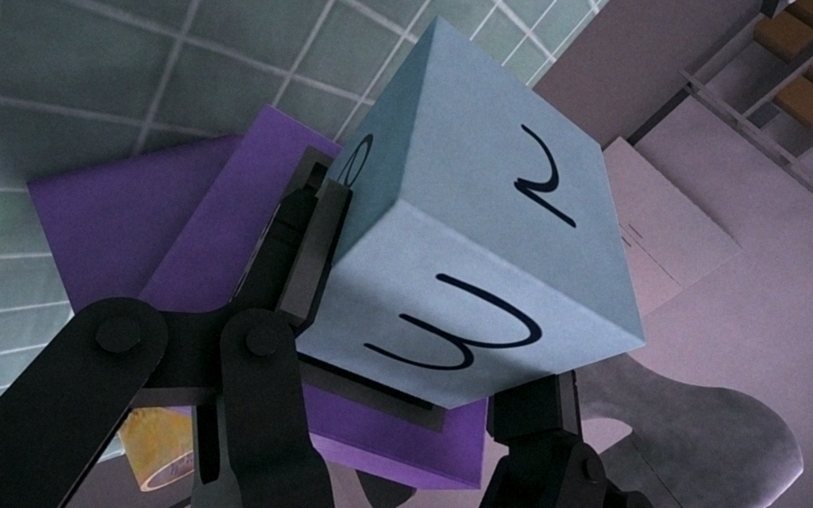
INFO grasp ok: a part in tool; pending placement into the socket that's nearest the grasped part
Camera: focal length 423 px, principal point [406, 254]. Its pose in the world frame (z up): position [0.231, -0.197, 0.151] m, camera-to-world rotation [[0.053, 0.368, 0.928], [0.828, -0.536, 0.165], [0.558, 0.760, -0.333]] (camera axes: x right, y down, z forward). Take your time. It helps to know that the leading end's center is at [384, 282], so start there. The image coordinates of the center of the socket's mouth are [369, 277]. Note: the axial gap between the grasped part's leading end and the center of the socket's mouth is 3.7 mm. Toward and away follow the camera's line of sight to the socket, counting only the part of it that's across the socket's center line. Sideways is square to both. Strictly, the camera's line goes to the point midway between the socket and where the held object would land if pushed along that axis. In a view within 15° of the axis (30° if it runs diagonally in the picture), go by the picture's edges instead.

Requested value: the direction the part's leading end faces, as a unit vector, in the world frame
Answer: [0.79, -0.58, -0.19]
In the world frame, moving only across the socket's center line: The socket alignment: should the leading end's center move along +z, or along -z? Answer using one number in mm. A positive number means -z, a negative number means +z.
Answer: +3.9
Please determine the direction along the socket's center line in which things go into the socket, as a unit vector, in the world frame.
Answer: [0.83, -0.52, -0.21]
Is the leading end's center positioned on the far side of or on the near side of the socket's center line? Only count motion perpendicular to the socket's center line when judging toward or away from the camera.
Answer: Far side
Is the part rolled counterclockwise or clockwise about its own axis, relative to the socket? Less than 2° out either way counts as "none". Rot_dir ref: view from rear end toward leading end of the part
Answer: none
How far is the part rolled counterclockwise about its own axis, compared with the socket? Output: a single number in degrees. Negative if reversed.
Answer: +1
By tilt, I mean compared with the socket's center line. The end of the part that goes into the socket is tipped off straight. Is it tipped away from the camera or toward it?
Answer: toward
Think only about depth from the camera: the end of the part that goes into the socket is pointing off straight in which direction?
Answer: Toward the camera
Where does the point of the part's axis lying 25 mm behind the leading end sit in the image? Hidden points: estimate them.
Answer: [425, 248]
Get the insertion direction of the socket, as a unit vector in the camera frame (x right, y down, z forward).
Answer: [-0.50, 0.43, 0.75]
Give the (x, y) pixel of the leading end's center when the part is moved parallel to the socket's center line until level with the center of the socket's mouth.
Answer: [379, 285]
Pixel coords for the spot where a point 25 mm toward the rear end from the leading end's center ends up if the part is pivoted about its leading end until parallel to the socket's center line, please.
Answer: [422, 251]
